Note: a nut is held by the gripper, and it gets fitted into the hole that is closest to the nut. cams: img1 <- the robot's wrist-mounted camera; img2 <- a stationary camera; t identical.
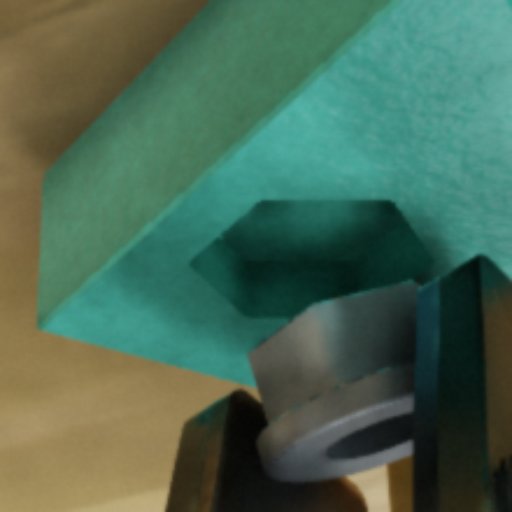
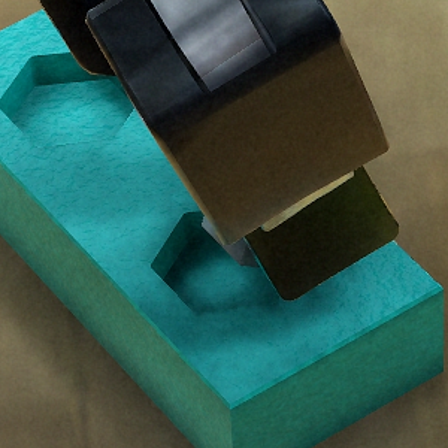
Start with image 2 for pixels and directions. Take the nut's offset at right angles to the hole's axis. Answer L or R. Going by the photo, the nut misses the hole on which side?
R
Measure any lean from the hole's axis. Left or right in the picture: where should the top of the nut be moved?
Left
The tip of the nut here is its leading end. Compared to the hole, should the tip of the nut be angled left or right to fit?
Right.
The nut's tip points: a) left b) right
a
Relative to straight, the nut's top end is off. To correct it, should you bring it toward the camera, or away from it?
toward
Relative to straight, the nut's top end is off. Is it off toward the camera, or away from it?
away
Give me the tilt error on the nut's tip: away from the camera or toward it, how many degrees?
Toward the camera, 9°
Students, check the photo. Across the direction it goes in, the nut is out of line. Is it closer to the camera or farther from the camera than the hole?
Farther
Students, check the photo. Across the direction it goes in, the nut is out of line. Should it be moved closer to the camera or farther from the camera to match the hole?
Closer
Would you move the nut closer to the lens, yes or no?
Yes
